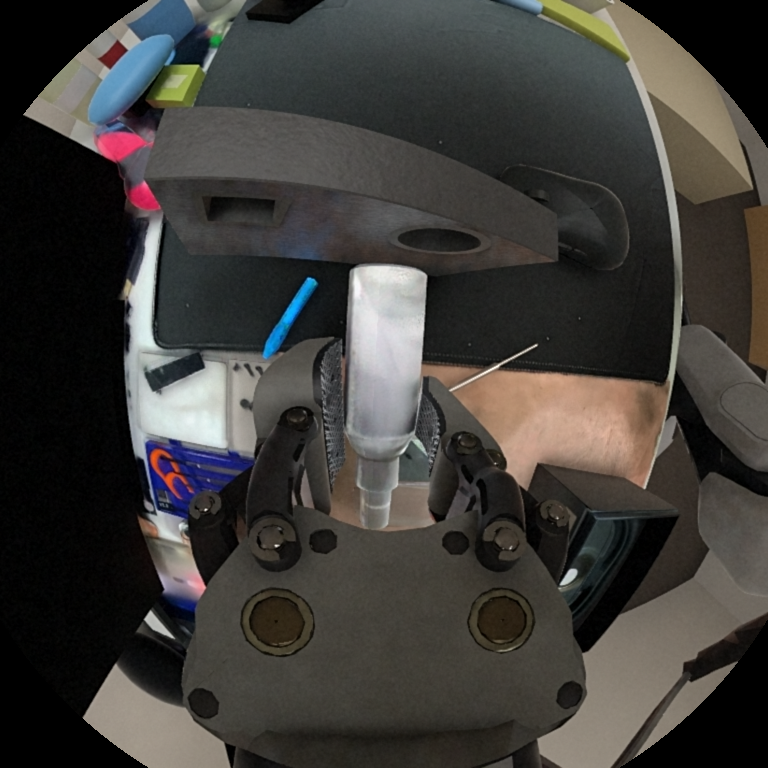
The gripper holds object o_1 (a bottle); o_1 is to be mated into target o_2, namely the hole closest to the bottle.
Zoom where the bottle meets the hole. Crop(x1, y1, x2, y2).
crop(230, 180, 600, 550)
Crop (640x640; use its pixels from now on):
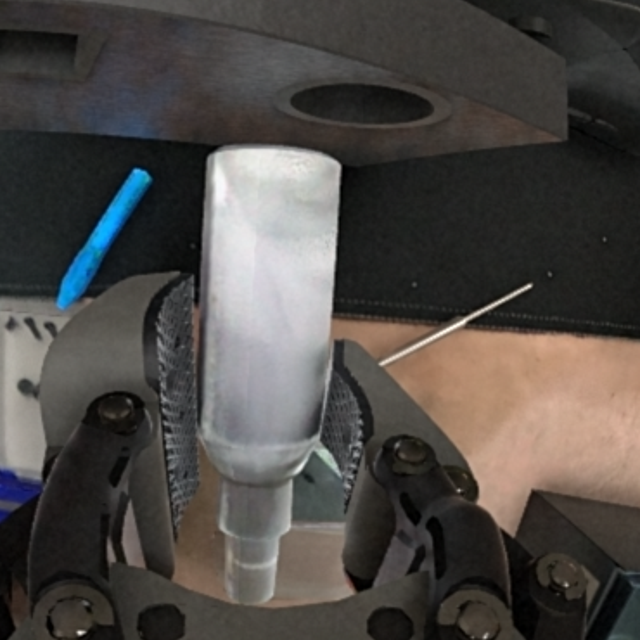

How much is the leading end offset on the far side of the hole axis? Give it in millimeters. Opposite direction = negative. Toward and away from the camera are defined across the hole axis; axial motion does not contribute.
5.9

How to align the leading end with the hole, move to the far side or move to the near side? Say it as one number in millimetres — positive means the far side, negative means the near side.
-5.9

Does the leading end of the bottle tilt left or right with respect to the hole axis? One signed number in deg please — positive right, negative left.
0

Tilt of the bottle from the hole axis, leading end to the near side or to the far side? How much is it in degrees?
0 degrees

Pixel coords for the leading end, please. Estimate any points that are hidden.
[273, 152]

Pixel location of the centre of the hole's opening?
[361, 106]

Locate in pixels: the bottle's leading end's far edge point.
[277, 162]

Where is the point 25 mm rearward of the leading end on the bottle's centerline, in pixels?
[267, 258]

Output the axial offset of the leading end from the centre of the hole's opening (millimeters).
10.8

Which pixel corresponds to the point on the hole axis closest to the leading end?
[360, 152]

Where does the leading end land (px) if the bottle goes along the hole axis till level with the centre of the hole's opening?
[276, 108]

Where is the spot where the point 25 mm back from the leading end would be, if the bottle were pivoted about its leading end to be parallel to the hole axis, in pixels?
[268, 258]

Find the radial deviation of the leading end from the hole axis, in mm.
20.2
